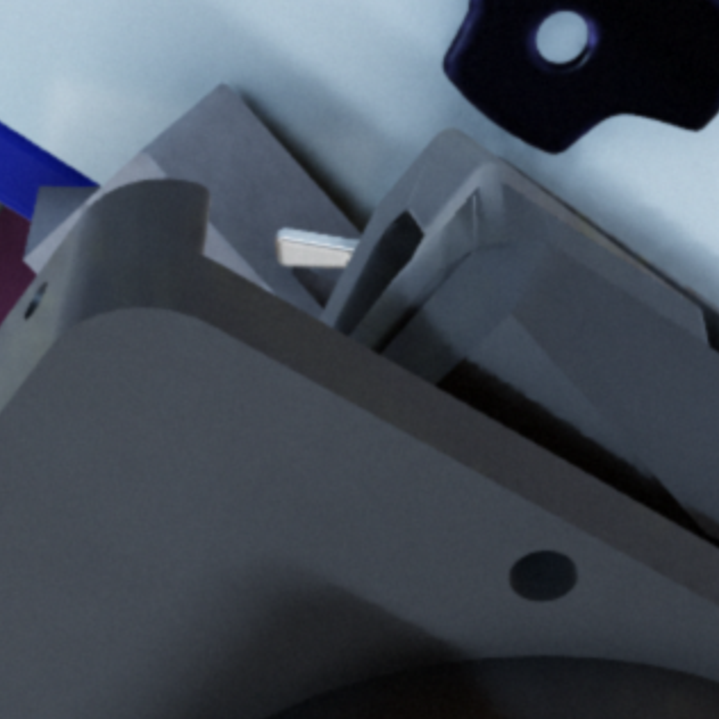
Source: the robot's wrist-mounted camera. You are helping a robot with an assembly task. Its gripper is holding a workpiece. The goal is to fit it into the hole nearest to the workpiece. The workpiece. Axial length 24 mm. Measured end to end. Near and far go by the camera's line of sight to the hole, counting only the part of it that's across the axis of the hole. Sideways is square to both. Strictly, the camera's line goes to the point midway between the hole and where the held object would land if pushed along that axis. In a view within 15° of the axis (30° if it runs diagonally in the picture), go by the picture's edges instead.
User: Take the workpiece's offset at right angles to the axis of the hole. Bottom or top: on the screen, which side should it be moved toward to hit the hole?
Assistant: bottom

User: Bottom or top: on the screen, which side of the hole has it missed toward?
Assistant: top

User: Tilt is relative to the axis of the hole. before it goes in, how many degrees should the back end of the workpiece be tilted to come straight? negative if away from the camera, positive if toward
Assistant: -5°

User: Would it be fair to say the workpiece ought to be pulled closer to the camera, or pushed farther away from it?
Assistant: pushed

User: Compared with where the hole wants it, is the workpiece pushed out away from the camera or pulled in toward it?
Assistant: Pulled in

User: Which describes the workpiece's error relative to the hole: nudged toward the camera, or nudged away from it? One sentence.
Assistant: It's nudged toward the camera.

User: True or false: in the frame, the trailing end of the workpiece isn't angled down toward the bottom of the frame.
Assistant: True

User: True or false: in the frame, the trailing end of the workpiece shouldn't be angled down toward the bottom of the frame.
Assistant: False
